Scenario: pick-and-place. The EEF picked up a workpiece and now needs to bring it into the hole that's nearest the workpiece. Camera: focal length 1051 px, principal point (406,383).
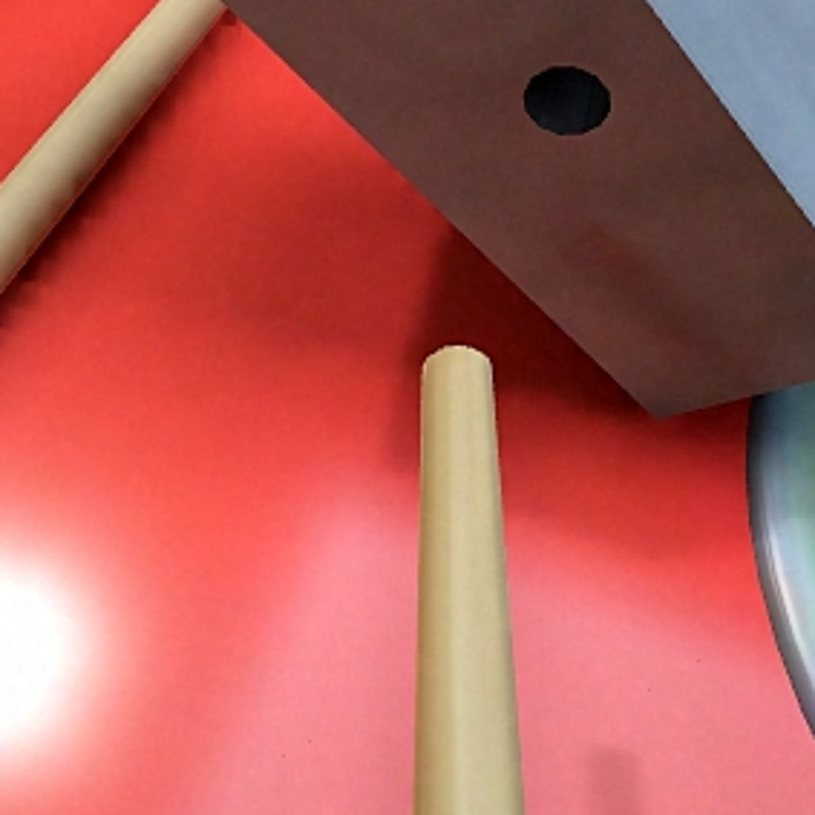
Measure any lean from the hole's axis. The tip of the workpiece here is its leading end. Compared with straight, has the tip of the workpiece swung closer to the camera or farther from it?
farther
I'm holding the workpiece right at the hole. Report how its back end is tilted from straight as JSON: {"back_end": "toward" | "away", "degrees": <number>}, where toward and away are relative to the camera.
{"back_end": "toward", "degrees": 2}
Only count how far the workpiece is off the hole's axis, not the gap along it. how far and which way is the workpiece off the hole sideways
3 mm left
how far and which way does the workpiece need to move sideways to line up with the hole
3 mm right
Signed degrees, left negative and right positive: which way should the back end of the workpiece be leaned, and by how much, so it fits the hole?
-12°
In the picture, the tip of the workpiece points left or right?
left
